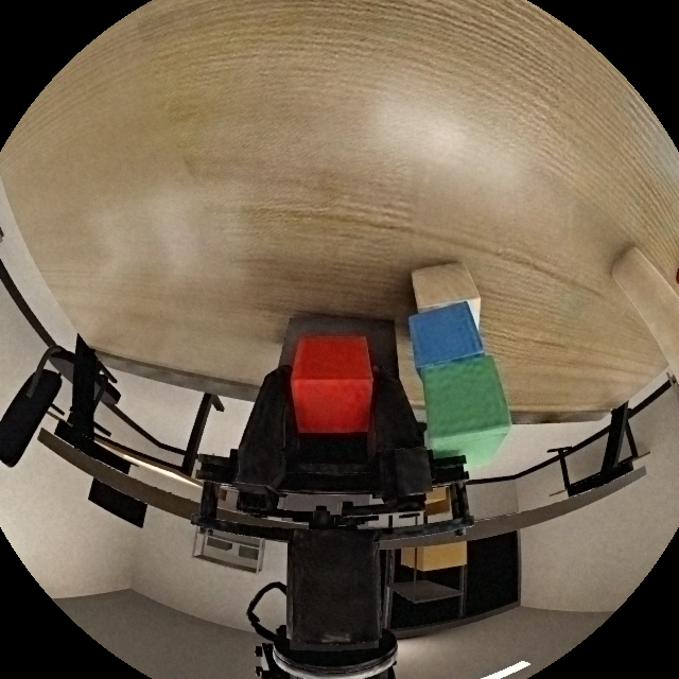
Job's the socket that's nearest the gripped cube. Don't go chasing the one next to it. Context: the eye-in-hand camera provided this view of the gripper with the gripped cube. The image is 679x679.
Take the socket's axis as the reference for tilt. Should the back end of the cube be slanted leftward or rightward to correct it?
It should be slanted leftward.

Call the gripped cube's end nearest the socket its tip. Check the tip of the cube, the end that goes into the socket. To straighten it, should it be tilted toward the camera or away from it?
Away from it

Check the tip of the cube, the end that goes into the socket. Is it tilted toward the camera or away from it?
Toward the camera

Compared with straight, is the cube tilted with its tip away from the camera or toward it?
It's tilted with its tip toward the camera.

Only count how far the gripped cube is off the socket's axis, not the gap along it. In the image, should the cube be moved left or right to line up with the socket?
Left

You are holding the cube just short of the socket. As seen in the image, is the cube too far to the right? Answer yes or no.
Yes

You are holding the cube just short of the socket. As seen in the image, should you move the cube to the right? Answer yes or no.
No

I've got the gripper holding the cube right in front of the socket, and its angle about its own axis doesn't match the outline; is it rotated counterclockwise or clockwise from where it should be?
It's rotated 5° counterclockwise from where it should be.
